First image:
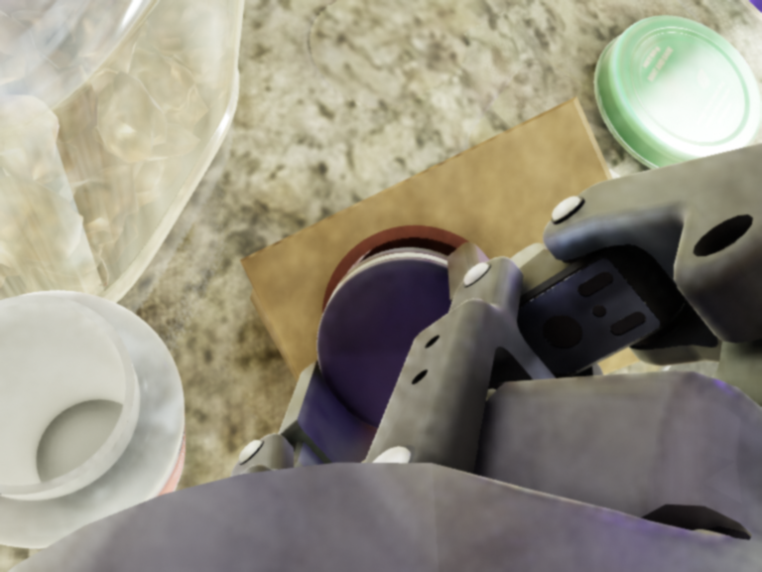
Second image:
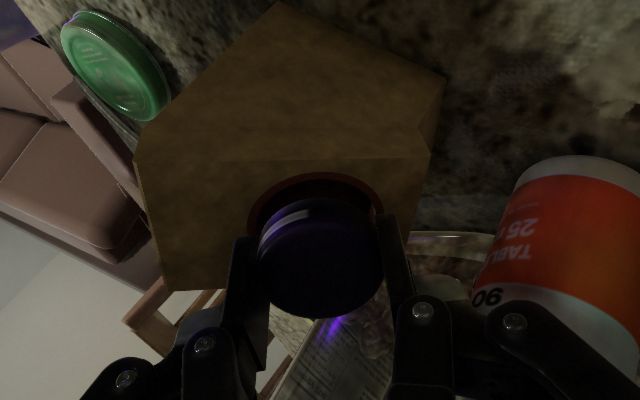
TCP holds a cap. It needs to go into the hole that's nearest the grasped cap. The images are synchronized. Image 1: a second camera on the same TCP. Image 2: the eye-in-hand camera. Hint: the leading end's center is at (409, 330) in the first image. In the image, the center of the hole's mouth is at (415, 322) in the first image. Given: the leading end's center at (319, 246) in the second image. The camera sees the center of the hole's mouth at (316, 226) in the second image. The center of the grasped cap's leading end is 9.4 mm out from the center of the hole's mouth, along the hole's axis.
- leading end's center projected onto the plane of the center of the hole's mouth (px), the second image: (316, 226)
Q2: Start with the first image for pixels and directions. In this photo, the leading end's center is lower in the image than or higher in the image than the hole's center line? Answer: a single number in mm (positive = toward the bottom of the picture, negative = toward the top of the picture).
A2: -0.3
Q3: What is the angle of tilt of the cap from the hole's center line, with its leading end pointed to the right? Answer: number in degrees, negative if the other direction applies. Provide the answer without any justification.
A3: -8.2
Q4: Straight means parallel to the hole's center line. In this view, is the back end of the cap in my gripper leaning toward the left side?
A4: No
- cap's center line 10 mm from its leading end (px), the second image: (320, 266)
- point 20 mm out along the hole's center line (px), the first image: (401, 343)
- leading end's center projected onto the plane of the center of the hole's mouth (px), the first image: (415, 321)
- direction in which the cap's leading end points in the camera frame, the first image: [0.06, -0.26, 0.96]
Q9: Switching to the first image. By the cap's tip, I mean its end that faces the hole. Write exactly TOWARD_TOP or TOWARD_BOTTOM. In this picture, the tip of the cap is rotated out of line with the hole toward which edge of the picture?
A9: TOWARD_TOP
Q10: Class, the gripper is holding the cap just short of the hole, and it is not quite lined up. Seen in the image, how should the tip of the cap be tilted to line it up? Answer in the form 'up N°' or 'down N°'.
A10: down 4.2°
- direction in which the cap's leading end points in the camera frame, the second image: [-0.03, -0.56, 0.83]
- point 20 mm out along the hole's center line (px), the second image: (323, 270)
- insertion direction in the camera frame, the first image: [0.20, -0.18, 0.96]
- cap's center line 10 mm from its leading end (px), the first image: (408, 344)
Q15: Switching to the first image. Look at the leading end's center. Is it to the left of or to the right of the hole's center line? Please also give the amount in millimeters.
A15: 0.0 mm
